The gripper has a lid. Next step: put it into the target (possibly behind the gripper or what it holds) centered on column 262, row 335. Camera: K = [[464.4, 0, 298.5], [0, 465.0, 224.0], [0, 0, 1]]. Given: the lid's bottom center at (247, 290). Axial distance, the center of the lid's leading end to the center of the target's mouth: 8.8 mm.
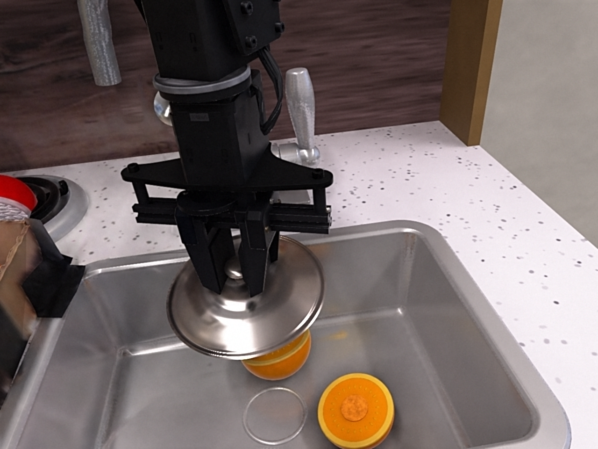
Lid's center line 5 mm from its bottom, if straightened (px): (245, 284)
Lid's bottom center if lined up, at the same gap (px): (260, 323)
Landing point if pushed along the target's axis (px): (249, 302)

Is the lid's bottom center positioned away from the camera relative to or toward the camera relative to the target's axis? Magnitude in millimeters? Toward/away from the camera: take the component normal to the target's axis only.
Away, 25.9 mm

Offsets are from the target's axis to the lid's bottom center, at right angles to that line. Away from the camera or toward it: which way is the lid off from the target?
away

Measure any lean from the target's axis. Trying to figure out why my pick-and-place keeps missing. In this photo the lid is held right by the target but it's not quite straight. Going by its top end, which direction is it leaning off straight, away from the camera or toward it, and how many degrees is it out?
Toward the camera, 8°

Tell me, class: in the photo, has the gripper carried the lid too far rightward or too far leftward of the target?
It has carried it too far leftward.

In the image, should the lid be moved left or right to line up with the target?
Right

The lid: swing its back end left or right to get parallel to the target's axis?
Right

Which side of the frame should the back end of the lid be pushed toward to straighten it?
Right
